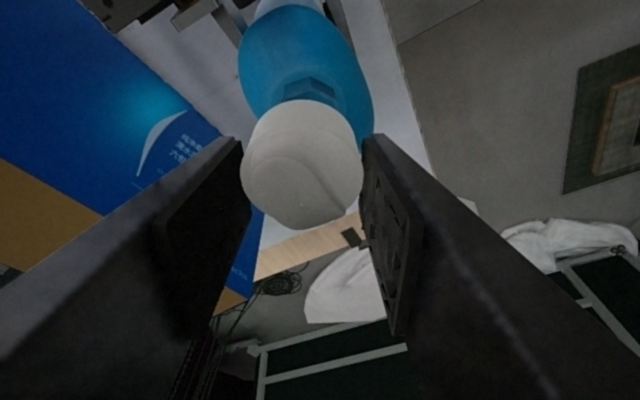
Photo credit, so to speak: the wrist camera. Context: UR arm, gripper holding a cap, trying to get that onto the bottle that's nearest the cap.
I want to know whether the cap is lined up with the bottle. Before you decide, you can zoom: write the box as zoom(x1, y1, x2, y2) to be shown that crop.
zoom(170, 40, 380, 250)
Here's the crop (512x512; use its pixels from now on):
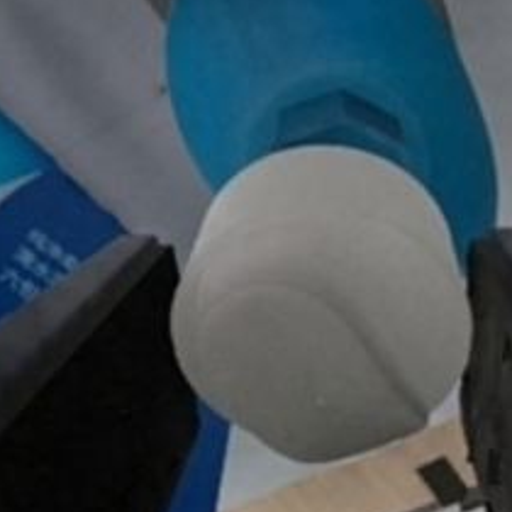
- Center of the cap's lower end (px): (326, 269)
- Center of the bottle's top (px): (337, 202)
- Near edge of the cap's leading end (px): (321, 145)
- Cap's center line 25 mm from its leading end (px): (319, 405)
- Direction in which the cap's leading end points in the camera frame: [-0.01, -0.67, 0.75]
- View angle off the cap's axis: 31.9°
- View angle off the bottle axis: 24.5°
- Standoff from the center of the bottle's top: 24 mm
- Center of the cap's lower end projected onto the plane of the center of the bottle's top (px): (325, 189)
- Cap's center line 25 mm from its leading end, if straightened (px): (328, 398)
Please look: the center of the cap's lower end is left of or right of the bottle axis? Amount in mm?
Left, 2 mm
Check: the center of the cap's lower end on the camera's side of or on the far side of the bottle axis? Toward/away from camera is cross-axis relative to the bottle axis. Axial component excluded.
Camera's side
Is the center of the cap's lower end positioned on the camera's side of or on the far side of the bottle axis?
Camera's side
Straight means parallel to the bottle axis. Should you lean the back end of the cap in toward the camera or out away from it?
toward
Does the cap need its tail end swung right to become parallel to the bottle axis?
Yes
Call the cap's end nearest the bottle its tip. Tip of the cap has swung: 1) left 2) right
2
